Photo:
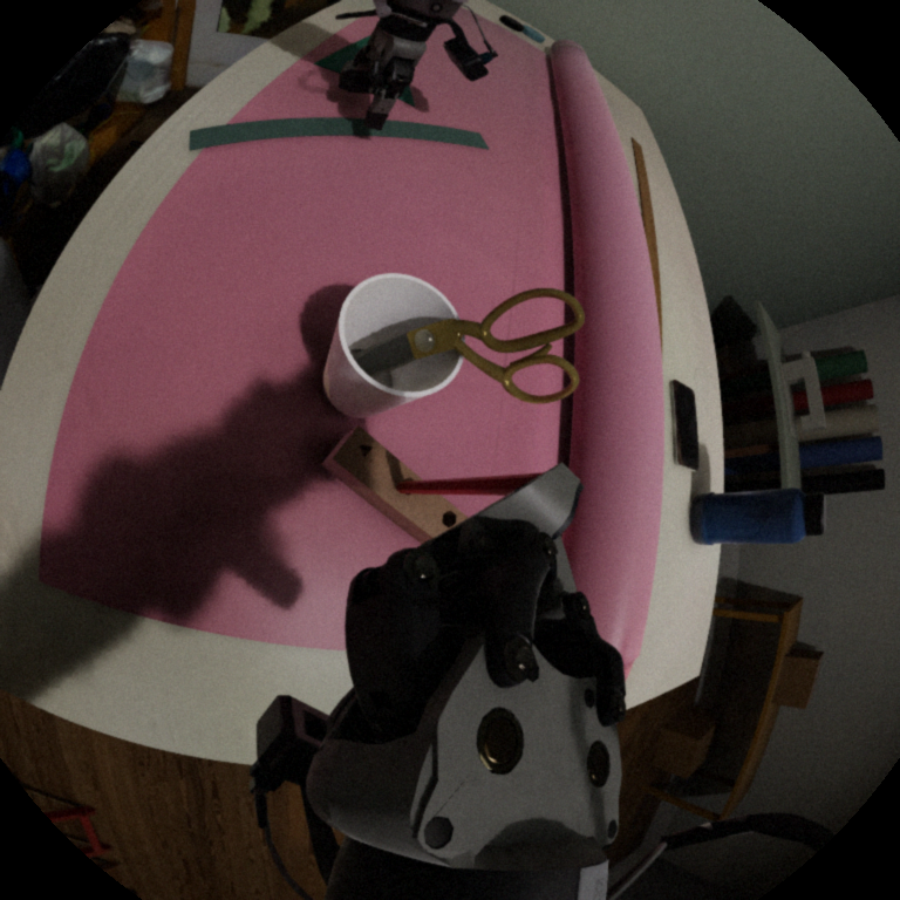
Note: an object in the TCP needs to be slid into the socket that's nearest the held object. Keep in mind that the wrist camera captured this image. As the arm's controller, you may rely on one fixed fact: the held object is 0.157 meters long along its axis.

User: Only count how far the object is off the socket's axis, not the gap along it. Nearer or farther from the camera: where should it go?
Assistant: farther
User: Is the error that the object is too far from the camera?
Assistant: No
